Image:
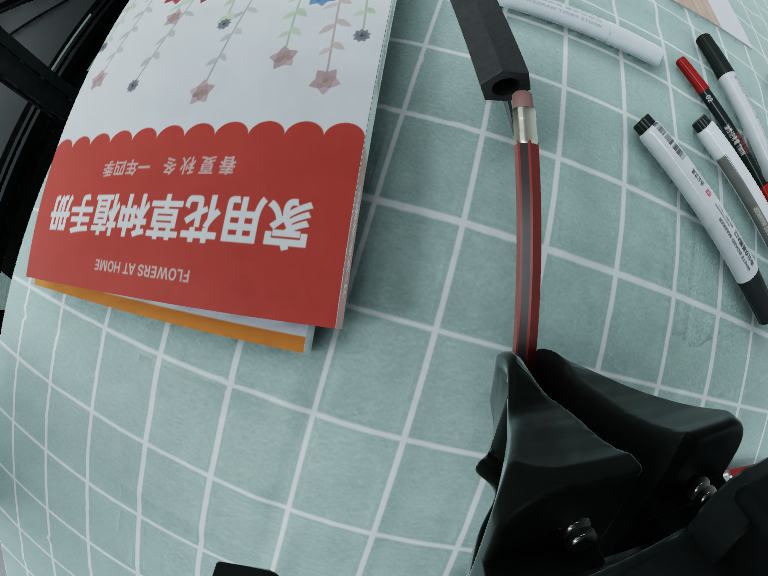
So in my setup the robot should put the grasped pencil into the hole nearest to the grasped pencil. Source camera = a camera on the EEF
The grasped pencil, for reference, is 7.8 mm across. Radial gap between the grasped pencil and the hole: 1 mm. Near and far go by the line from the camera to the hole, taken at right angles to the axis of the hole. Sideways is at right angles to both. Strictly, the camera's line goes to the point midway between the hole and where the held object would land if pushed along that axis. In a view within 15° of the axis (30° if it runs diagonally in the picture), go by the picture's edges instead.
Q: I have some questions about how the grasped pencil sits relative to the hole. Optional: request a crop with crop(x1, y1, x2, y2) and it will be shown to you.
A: crop(460, 50, 590, 180)
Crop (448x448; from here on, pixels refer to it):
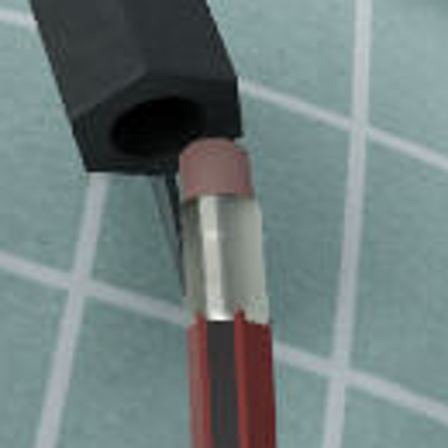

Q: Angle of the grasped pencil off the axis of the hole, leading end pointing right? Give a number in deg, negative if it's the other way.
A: 12.6
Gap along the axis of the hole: 4 mm
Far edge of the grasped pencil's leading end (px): (218, 162)
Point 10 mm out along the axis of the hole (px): (188, 213)
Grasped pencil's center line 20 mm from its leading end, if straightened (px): (273, 333)
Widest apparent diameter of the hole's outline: 103 px
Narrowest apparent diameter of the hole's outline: 56 px
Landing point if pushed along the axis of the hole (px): (203, 119)
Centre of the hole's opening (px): (159, 127)
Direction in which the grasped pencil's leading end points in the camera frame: [-0.01, -0.99, -0.12]

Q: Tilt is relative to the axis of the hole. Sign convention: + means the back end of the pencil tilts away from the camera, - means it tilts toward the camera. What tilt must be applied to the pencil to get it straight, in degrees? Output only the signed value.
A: -9.1

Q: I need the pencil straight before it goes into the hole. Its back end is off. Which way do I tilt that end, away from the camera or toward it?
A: Toward the camera.
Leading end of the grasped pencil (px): (213, 149)
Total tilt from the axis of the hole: 15.5°
